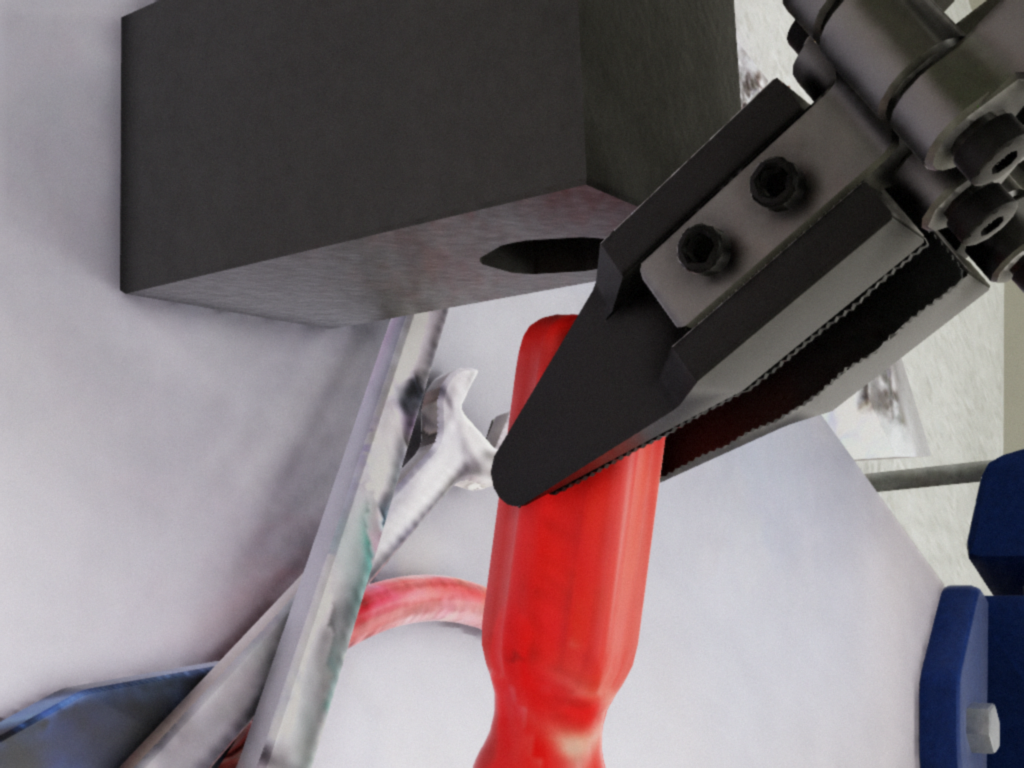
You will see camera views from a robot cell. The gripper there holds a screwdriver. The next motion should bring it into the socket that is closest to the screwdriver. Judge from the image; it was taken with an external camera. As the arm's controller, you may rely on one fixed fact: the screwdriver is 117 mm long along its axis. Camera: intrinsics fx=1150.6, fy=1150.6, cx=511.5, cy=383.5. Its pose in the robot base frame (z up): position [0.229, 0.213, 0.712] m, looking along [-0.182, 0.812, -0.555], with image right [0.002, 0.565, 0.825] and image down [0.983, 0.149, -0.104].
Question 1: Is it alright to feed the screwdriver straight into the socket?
No. Tilt the screwdriver's rear end 11 degrees right and 6 degrees towards the camera, pivoting on its leading end. Move the screwdriver 6 mm left and 13 mm away from the camera. Then slide it straight in.
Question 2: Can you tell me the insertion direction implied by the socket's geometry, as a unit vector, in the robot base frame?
[-1.00, -0.07, 0.00]
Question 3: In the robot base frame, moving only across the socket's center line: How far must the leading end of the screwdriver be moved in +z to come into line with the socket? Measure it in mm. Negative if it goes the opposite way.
-12
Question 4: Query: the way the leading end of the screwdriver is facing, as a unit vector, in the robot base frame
[-0.97, -0.06, 0.22]
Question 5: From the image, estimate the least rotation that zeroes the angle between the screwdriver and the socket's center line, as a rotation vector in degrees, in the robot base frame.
[1, -13, 0]
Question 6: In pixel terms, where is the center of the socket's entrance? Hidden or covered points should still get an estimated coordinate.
[556, 256]
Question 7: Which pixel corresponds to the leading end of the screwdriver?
[602, 318]
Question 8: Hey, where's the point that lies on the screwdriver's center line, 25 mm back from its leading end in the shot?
[575, 503]
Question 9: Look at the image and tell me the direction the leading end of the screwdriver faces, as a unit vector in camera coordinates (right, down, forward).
[0.14, -0.99, 0.00]
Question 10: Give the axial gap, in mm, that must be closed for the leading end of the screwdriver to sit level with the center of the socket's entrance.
12 mm
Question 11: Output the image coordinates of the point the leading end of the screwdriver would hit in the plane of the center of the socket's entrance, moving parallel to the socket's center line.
[598, 232]
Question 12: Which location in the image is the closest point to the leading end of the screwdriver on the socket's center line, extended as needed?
[559, 336]
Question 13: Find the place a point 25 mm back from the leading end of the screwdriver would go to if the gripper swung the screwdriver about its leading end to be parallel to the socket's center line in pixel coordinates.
[611, 506]
